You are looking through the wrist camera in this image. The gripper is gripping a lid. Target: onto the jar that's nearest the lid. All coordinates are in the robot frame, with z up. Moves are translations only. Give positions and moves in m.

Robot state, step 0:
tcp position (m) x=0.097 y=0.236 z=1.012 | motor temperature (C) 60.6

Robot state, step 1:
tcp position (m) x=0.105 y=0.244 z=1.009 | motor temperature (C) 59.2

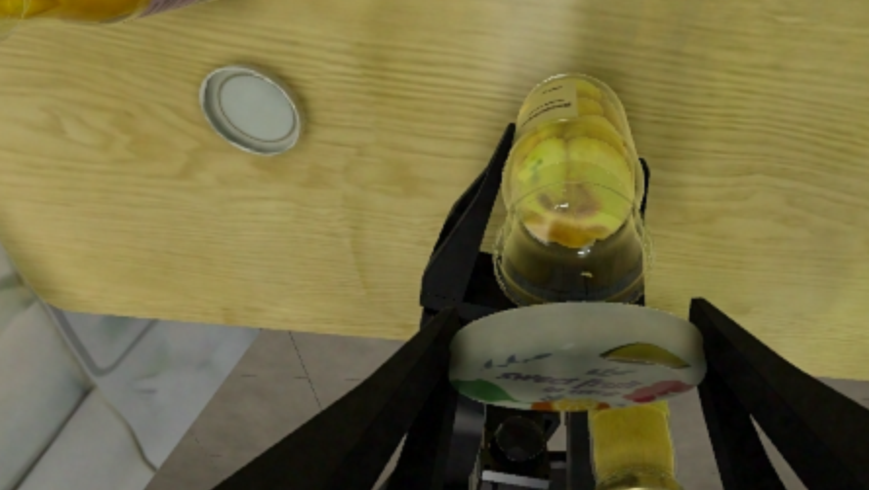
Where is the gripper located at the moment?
x=0.105 y=0.244 z=1.009

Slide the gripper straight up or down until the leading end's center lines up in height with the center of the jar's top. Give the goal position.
x=0.105 y=0.244 z=0.970

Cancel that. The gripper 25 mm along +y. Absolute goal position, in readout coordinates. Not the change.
x=0.105 y=0.269 z=1.009
